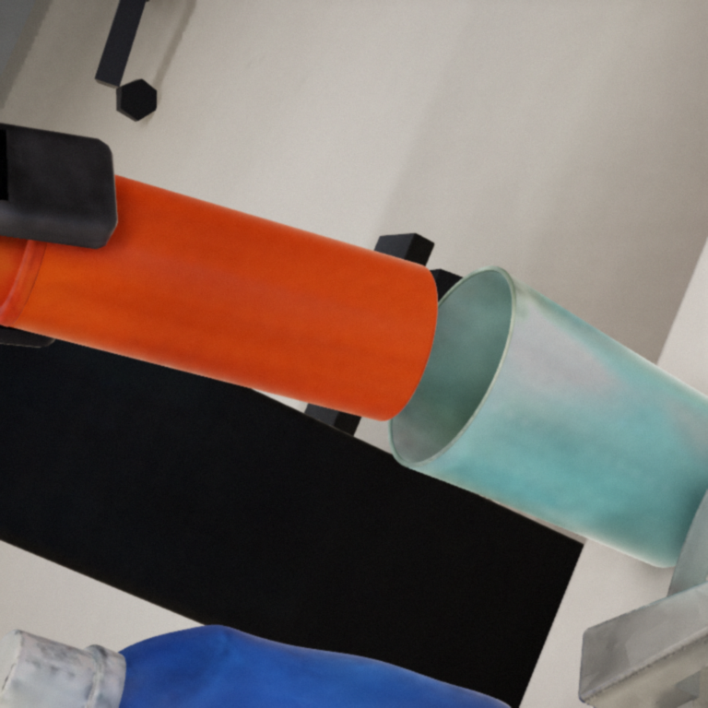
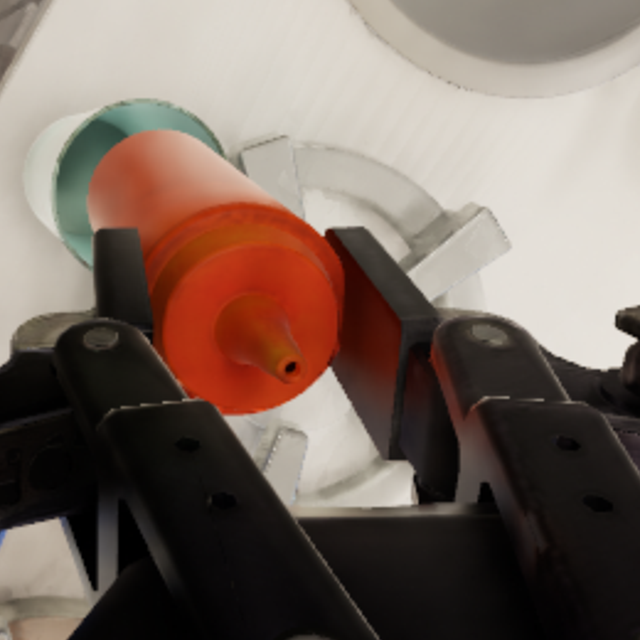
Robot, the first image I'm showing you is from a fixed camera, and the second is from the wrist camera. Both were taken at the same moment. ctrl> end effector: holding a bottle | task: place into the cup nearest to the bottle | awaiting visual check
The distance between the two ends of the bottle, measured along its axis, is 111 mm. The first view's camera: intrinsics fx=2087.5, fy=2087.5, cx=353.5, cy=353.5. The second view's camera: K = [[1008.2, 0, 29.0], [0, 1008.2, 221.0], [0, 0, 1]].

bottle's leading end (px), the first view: [403, 343]
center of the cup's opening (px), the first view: [449, 365]
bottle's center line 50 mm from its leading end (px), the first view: [180, 282]
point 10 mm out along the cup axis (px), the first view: [410, 345]
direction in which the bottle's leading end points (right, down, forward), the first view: [0.91, 0.25, 0.34]
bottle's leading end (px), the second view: [158, 199]
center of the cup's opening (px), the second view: [143, 193]
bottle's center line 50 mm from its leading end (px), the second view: [198, 255]
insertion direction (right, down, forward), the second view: [-0.17, -0.11, 0.98]
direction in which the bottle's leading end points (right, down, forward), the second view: [-0.03, -0.23, 0.97]
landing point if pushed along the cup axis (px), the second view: [144, 195]
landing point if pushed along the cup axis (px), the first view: [449, 366]
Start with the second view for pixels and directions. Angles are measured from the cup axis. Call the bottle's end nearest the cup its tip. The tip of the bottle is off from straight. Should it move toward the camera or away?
toward
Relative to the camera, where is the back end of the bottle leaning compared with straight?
Toward the camera
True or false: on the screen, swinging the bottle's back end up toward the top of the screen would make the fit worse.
False
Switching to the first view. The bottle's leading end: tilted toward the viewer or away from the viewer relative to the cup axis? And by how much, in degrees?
toward, 1 degree
